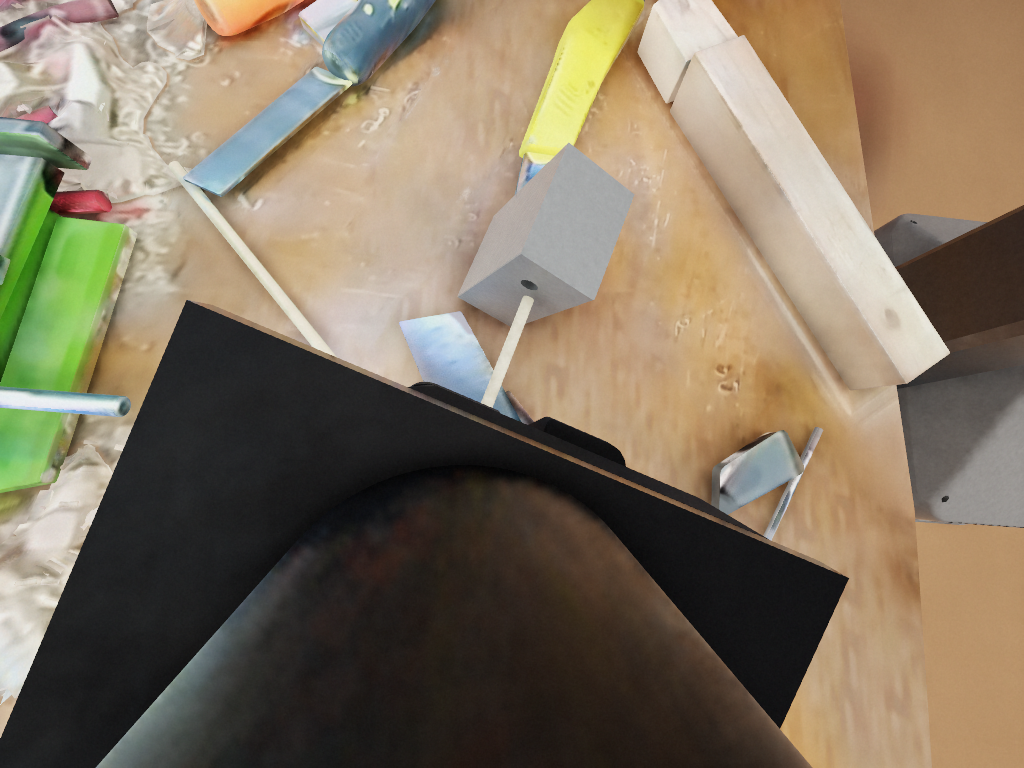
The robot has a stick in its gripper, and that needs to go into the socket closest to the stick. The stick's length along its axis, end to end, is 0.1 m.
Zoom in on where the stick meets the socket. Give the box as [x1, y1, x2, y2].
[480, 250, 580, 350]
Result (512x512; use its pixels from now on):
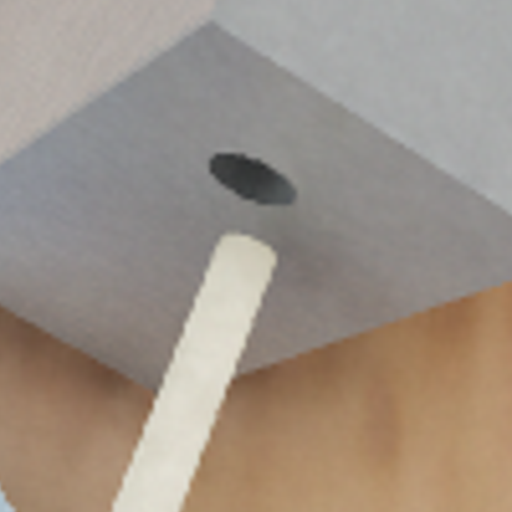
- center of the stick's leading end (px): [247, 251]
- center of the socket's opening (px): [252, 180]
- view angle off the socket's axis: 66 deg
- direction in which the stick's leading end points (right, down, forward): [0.34, -0.90, 0.26]
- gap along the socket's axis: 2.5 mm
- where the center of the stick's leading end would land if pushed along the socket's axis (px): [259, 223]
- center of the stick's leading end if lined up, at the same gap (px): [240, 208]

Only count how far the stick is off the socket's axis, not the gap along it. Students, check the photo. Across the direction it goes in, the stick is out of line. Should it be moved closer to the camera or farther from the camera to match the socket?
Closer

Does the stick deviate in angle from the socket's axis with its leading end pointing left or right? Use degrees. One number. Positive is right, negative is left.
-1
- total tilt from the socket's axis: 4 deg
